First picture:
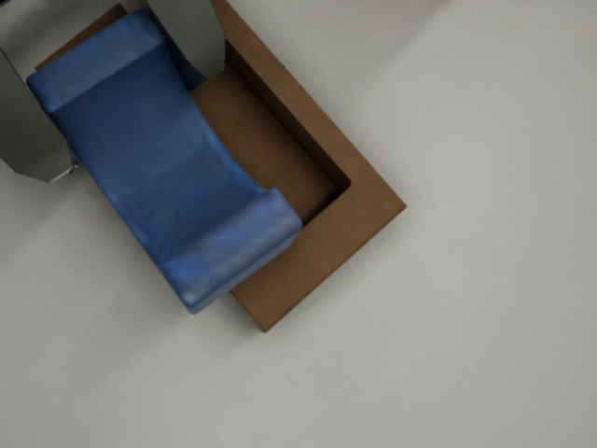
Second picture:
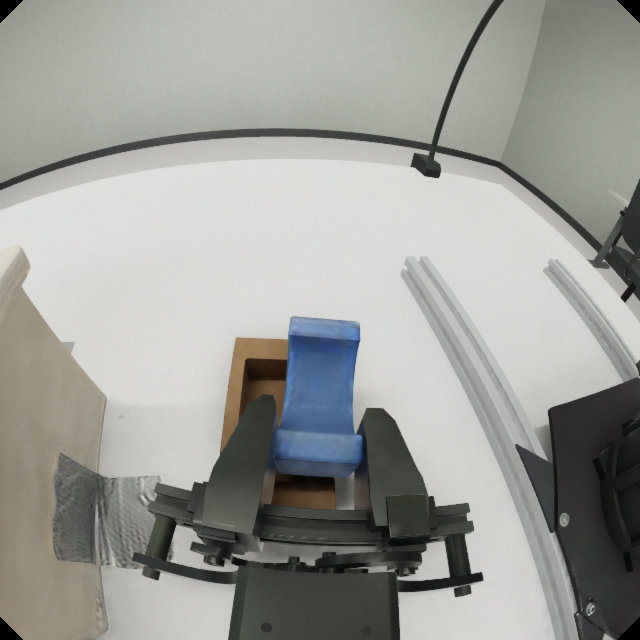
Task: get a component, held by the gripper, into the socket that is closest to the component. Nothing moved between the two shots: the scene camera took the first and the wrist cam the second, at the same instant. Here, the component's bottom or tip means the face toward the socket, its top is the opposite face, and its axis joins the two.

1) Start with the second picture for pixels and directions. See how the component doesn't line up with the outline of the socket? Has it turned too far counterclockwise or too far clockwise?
clockwise
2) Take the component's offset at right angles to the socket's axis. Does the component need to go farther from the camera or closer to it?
Closer to the camera, by 2.4 mm.
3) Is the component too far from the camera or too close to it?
Too far from the camera, by 2.4 mm.
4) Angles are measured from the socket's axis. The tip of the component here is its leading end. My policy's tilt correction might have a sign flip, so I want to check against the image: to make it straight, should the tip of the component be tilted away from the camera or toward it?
The tip should be tilted toward the camera.
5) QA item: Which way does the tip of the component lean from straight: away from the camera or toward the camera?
The tip leans 3° away from the camera.
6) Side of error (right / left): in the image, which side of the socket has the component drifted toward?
Right
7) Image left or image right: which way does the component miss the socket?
Image right
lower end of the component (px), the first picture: [170, 182]
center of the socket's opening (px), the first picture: [229, 131]
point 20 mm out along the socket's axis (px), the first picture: [231, 110]
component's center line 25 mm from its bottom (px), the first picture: [164, 155]
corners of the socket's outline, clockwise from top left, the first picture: [102, 78], [196, 5], [353, 183], [263, 262]
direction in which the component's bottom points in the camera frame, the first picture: [-0.11, 0.18, 0.98]
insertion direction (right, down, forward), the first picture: [-0.11, 0.12, 0.99]
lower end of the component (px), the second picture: [317, 411]
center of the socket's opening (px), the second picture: [272, 415]
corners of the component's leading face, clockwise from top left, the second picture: [291, 352], [350, 357], [349, 478], [277, 473]
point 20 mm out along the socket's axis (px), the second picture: [271, 395]
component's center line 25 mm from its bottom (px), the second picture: [321, 386]
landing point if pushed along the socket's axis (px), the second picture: [316, 414]
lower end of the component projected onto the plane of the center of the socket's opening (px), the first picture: [171, 185]
